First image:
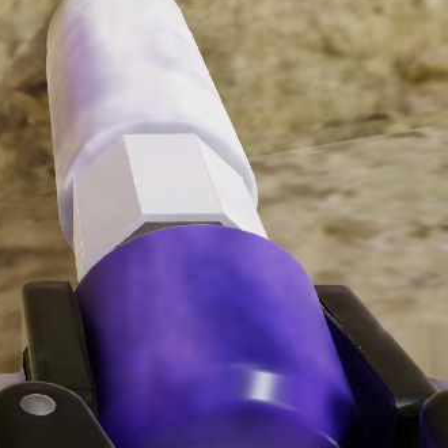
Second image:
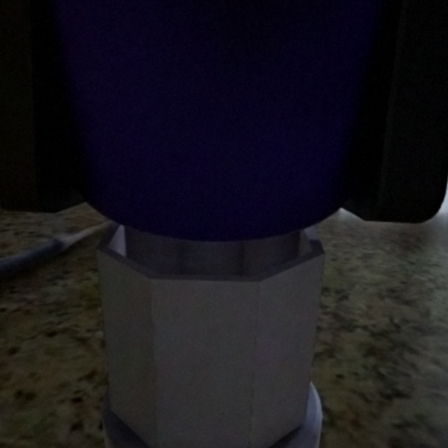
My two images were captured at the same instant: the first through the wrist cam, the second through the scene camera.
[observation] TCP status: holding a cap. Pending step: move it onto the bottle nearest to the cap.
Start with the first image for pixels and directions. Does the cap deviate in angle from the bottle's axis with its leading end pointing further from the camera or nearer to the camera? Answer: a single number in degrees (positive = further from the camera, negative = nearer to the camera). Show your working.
Leading end at (188, 312)
20 mm back along its center line: (214, 422)
If it were straight, that would be at (211, 402)
The difference has a component of 21.9 px further from the camera
At about 6.13 px/mm, that's 21.9 / 6.13 = 3.6 mm
Its rear end leans asin(3.6 / 20) = 10° that way, so its leading end points nearer to the camera
So: -10
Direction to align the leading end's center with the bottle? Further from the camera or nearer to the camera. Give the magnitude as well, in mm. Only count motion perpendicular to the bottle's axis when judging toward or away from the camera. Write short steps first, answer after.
The first image: leading end at (188, 312), bottle at (180, 295)
The second image: leading end at (211, 179), bottle at (210, 233)
Let g be the gap along the axis, d the offset away from the first image's camera, and s the offset to the right in the first image
s ≈ 0.5 mm
In the first image it looks 2.6 mm out along the axis: 0.58 g + 0.82 d = 2.6
In the second image it looks 7.3 mm out along the axis: 0.94 g - 0.34 d + 0.08 s = 7.3
Solving: g = 7.1 mm, d = -1.8 mm
So: further, 1.8 mm
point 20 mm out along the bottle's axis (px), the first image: (201, 378)
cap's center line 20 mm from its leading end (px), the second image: (217, 15)
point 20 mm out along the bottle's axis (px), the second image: (212, 79)
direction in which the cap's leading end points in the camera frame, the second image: [0.01, 0.82, 0.57]
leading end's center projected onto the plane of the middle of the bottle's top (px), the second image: (211, 228)
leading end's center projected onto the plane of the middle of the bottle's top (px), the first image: (180, 284)
